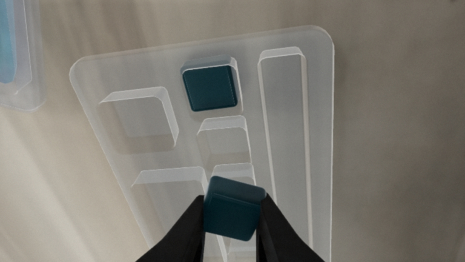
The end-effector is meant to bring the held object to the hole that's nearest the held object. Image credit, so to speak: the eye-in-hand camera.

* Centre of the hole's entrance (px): (224, 150)
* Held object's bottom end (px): (232, 198)
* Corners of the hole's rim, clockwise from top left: (194, 131), (245, 126), (252, 169), (205, 172)
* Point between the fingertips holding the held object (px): (231, 205)
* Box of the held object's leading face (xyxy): [199, 171, 267, 223]
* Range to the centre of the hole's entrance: 13.7 cm
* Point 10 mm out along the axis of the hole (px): (222, 165)
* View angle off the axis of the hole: 37.2 deg
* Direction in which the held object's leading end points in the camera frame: [0.06, -0.54, 0.84]
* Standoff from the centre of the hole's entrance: 28.5 mm
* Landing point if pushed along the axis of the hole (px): (237, 152)
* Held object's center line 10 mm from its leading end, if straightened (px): (229, 220)

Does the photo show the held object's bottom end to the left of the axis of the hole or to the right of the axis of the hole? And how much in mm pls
5.7 mm right

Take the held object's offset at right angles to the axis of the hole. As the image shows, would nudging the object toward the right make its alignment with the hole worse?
Yes

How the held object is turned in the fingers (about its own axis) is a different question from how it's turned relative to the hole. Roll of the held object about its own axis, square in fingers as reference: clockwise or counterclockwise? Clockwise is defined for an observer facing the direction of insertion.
Clockwise

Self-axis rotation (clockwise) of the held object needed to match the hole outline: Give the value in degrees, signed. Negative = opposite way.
-24.6

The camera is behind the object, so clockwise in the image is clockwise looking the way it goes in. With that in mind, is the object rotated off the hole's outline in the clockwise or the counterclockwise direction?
It's rotated off in the clockwise direction.

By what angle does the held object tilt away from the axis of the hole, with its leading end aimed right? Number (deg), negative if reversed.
-0.8

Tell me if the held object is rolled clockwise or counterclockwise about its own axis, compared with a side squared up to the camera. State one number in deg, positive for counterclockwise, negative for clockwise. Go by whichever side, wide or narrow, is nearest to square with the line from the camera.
-11.9
